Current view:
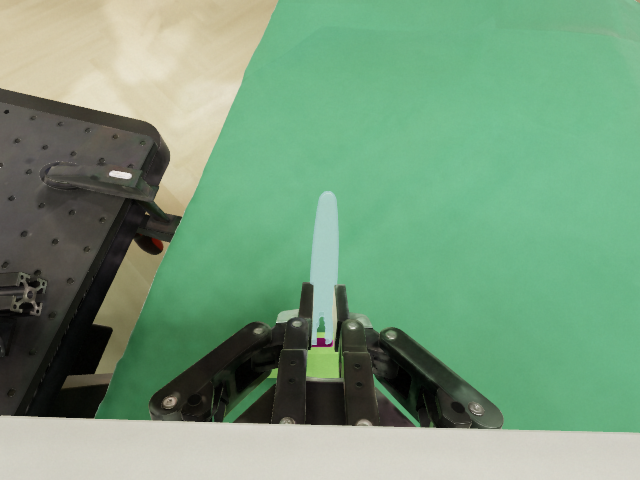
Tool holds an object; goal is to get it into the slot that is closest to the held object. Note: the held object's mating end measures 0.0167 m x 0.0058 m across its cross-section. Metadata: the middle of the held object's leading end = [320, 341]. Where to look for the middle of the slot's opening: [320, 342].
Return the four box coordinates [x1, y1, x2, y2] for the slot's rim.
[307, 338, 332, 346]
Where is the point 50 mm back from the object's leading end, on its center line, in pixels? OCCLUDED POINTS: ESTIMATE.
[323, 286]
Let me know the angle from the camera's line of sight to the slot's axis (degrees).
32°
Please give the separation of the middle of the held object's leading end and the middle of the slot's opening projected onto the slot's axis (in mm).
11.1 mm
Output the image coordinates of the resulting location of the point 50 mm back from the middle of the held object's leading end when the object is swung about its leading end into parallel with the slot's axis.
[323, 295]
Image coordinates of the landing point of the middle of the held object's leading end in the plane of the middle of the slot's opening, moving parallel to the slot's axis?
[320, 349]
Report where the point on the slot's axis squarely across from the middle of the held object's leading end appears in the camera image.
[320, 333]
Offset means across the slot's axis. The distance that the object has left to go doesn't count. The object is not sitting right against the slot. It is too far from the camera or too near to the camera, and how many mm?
Too near to the camera, by 6.2 mm.
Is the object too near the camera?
Yes
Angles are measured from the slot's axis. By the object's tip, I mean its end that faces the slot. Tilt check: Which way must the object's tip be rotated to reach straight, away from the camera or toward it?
The tip must be rotated 9° away from the camera.
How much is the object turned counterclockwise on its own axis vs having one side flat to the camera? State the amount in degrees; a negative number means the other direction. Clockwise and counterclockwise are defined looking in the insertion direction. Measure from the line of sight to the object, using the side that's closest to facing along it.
+9
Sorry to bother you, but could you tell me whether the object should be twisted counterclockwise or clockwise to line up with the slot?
Clockwise
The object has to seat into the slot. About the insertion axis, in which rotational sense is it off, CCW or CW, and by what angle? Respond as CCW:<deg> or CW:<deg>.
CCW:5
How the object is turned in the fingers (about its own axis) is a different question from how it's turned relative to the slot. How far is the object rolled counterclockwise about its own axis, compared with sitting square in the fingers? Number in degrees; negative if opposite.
+7
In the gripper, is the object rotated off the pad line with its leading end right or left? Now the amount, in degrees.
0°
